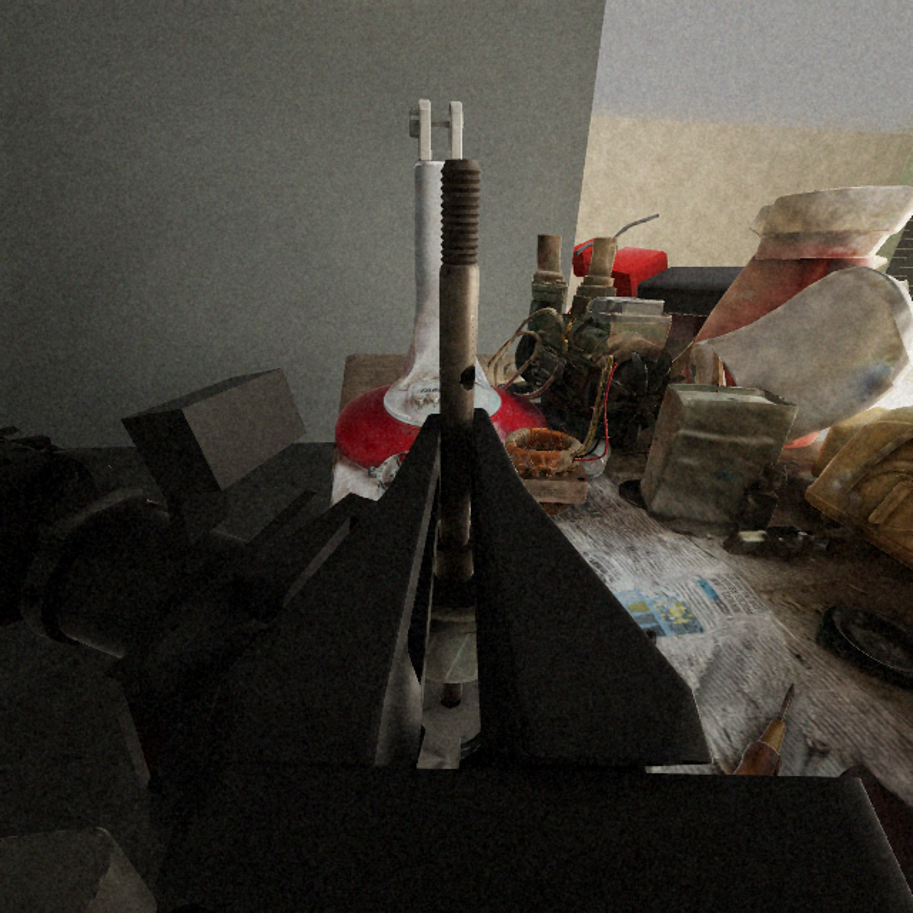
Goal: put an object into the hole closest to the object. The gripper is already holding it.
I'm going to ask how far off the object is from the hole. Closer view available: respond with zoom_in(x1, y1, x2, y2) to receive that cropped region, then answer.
zoom_in(380, 590, 530, 740)
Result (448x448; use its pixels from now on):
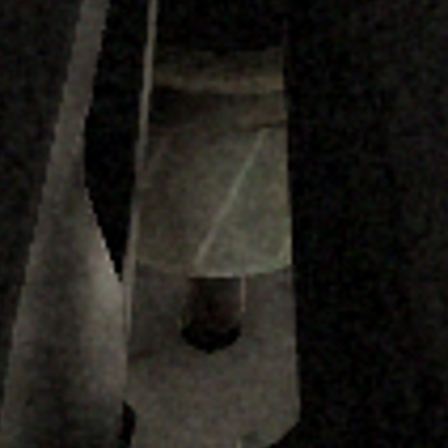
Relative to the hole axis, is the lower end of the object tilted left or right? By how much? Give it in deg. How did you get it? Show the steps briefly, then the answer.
Lower end at [214, 303]
30 mm back along its center line: [216, 155]
If it were straight, that would be at [218, 140]
The difference has a component of 0.9 px left
At about 8.37 px/mm, that's 0.9 / 8.37 = 0.1 mm
Its rear end leans asin(0.1 / 30) = 0° that way
Answer: 0°
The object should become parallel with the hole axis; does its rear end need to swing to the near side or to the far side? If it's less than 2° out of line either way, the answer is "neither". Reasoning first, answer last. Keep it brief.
If it were straight, the object would be seen about 34° from end-on
It's seen about 30° from end-on
Its rear end leans 34 - 30 = 4° to the near side, so its lower end points to the far side
Answer: far side
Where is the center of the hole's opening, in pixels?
[211, 321]
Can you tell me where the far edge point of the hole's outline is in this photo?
[211, 292]
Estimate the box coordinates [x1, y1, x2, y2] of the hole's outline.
[180, 292, 241, 351]
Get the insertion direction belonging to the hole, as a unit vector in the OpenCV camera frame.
[-0.02, 0.90, 0.44]
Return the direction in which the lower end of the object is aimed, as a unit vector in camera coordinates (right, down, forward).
[-0.02, 0.87, 0.50]
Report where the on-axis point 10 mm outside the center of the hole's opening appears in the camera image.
[212, 271]
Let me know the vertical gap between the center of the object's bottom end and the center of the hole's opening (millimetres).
4.5
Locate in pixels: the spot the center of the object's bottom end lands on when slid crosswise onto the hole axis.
[211, 299]
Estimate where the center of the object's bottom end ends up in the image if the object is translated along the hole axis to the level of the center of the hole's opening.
[213, 325]
